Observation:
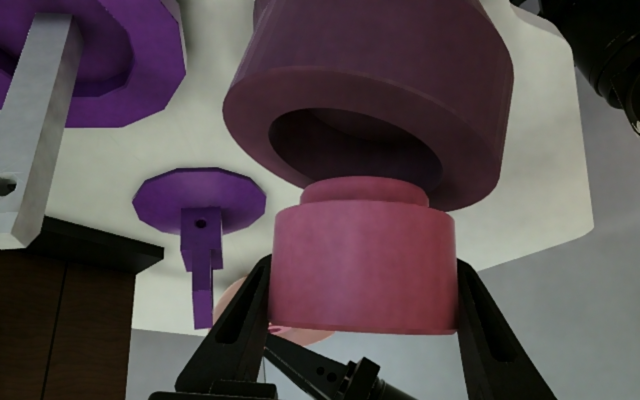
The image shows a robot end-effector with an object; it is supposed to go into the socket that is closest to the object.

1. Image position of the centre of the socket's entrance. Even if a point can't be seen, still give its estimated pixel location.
(352,161)

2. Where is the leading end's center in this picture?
(363,195)

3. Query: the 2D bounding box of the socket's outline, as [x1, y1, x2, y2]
[268, 107, 442, 198]

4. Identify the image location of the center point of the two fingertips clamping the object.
(361,266)

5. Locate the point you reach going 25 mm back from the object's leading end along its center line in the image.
(362,251)

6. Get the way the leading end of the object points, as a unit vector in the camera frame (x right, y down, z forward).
[0.05, -0.96, 0.27]

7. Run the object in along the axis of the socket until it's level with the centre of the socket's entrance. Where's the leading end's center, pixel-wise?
(369,173)

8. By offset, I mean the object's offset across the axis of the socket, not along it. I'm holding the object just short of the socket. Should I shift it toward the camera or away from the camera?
I should shift it toward the camera.

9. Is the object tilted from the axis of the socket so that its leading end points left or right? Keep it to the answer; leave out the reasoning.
Left

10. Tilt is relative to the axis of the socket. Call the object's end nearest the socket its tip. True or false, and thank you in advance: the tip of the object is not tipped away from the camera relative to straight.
True

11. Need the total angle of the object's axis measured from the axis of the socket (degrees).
14
